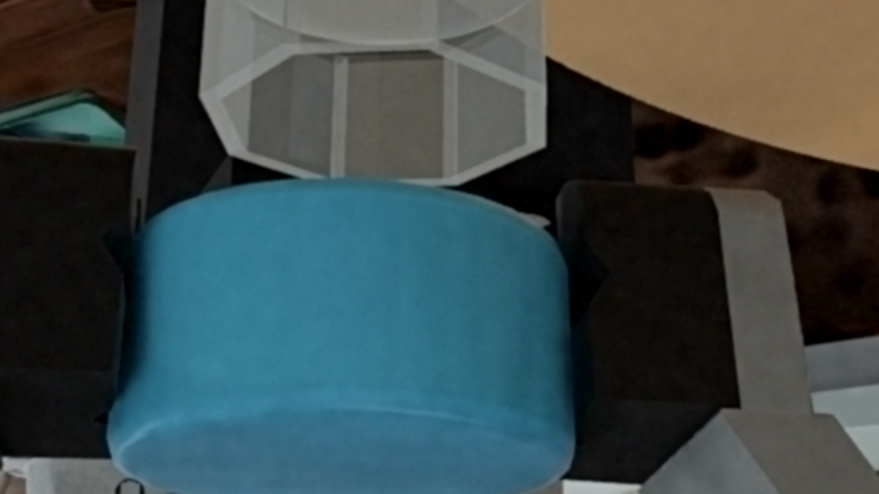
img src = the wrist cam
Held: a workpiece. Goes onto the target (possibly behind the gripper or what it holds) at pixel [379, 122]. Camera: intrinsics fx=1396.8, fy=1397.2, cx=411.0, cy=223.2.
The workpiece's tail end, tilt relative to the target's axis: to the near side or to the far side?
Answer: Near side

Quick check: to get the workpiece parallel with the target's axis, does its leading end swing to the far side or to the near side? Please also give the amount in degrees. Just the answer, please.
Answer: 2 degrees to the near side

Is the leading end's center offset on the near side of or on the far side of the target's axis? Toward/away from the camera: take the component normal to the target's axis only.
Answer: Far side

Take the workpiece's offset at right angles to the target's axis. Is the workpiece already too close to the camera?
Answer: No
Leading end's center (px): [347, 262]
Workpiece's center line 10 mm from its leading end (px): [344, 399]
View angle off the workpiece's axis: 69 degrees
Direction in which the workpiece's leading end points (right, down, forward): [0.00, -0.92, 0.39]
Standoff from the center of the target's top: 10 mm
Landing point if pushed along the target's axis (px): [351, 135]
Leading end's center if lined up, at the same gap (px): [376, 251]
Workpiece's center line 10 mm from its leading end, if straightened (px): [343, 400]
